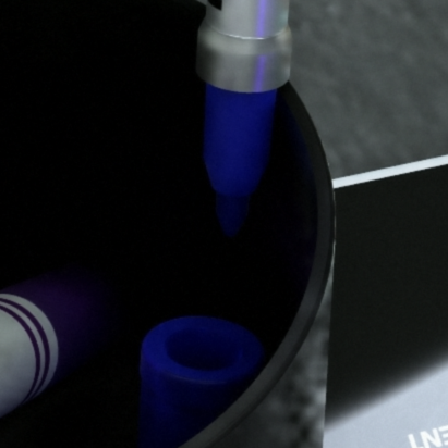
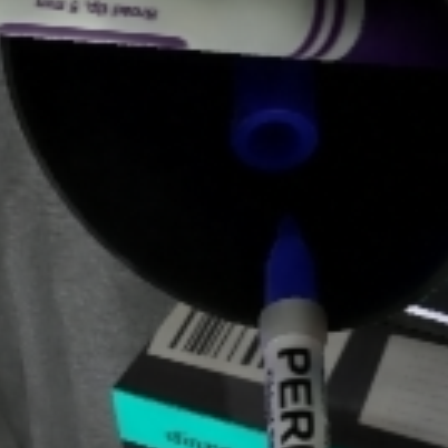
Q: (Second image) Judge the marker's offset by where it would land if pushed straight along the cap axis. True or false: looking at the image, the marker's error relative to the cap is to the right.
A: True

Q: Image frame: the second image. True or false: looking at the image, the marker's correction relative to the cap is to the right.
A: False

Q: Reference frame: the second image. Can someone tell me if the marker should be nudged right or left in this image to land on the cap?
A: It should be nudged left.

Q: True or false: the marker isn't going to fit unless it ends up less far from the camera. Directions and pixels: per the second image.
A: True

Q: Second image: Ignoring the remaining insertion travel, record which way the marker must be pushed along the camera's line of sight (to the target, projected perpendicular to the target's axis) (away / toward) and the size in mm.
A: Toward, 2.8 mm
